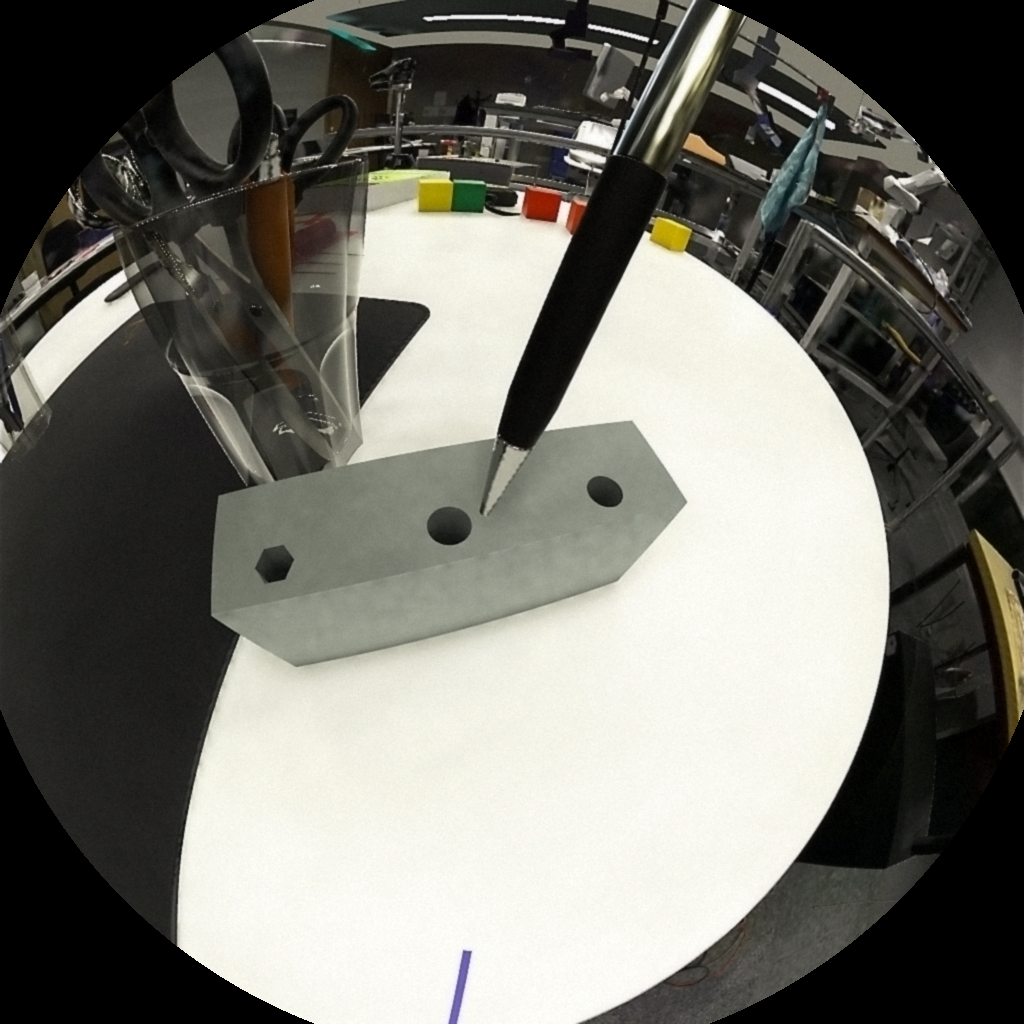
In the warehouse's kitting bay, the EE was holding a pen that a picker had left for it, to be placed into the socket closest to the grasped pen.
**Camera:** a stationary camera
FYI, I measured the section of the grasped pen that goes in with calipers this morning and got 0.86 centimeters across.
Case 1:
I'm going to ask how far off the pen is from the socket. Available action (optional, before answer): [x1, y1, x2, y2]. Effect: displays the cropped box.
[420, 400, 610, 590]
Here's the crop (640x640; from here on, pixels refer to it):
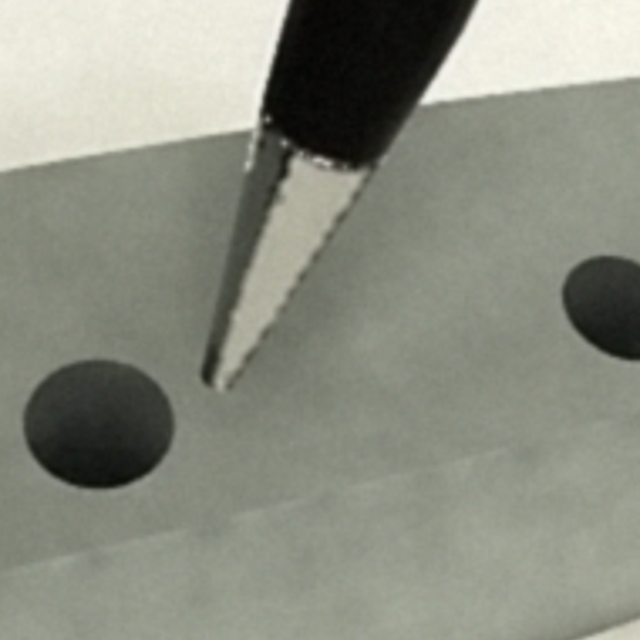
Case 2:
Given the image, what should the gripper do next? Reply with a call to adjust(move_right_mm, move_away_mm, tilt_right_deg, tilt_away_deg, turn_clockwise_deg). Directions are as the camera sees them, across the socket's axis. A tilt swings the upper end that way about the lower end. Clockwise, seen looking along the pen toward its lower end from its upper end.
adjust(-7.3, 0.2, -11, -11, 0)
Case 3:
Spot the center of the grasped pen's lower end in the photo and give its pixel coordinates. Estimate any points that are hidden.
[216, 380]
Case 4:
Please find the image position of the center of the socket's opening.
[98, 422]
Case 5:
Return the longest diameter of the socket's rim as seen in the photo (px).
151 px
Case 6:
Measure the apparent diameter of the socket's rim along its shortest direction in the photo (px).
129 px
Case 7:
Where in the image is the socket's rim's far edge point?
[105, 359]
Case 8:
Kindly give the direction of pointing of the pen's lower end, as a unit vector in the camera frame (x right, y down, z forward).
[-0.33, 0.67, 0.67]
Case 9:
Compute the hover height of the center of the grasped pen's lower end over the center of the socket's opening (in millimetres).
6.5 mm
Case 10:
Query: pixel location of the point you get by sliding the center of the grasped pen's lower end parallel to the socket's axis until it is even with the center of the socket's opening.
[208, 434]
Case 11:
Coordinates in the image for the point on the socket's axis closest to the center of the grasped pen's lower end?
[99, 366]
